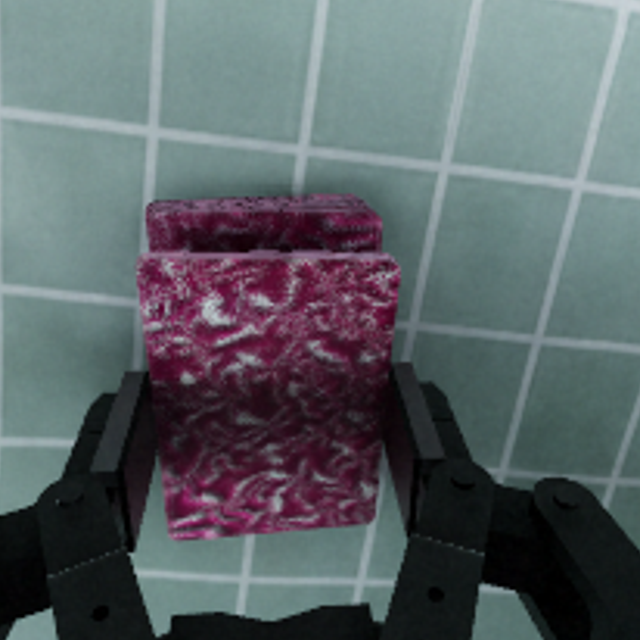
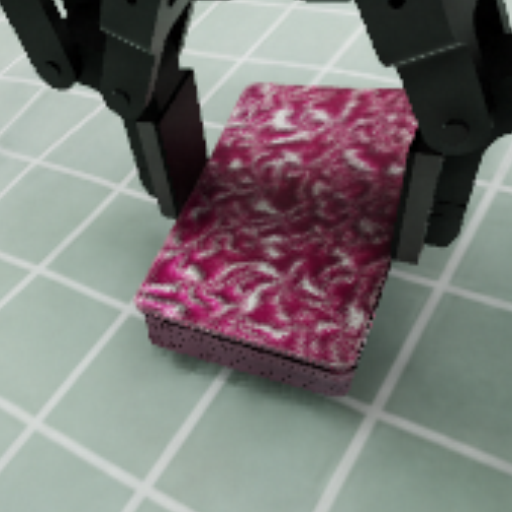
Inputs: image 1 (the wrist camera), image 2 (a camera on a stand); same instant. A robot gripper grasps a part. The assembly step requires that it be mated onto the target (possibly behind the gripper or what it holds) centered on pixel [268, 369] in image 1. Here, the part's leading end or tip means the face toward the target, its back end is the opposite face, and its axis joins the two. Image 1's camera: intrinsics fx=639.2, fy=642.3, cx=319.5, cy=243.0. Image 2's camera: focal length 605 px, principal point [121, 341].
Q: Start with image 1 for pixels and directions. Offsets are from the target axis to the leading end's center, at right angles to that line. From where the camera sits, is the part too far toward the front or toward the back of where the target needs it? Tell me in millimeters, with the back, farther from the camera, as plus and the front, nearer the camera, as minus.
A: +2.8 mm

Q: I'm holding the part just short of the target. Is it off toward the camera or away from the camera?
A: It's off away from the camera.

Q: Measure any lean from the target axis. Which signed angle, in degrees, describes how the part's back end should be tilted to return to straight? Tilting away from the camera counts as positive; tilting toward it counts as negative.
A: -10°

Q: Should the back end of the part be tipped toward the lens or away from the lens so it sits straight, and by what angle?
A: Toward the lens, 10°

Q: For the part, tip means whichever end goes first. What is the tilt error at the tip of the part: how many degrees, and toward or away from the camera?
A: 10° toward the camera
